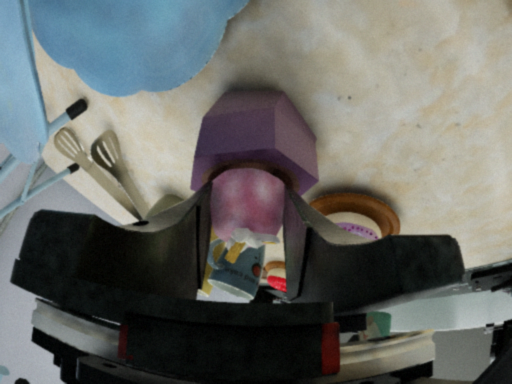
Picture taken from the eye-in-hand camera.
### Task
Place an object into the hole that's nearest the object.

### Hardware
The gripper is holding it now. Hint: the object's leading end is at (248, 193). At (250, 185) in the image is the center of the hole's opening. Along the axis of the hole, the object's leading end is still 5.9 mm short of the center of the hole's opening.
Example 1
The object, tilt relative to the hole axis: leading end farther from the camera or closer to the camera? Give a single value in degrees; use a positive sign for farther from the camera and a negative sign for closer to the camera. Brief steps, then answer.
If it were straight, the object would be seen about 66° from end-on
It's seen about 54° from end-on
Its rear end leans 66 - 54 = 12° closer to the camera, so its leading end points farther from the camera
Final answer: +12
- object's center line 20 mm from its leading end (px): (246, 218)
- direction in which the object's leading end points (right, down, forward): [0.04, -0.80, 0.60]
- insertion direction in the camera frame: [0.04, -0.91, 0.42]
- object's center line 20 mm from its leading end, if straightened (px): (246, 221)
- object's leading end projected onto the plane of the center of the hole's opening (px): (248, 185)
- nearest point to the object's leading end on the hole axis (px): (249, 193)
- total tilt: 12 degrees
